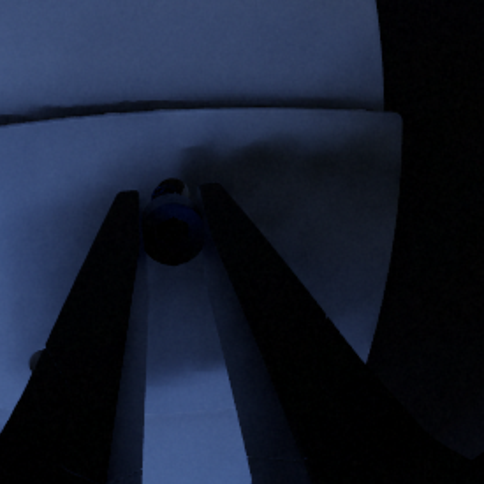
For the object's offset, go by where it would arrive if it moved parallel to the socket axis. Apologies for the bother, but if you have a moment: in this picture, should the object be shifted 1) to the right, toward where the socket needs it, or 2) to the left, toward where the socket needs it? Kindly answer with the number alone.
1
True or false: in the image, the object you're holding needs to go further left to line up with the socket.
False
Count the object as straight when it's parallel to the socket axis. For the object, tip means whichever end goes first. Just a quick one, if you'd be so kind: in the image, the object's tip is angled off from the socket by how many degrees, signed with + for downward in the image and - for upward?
-2°
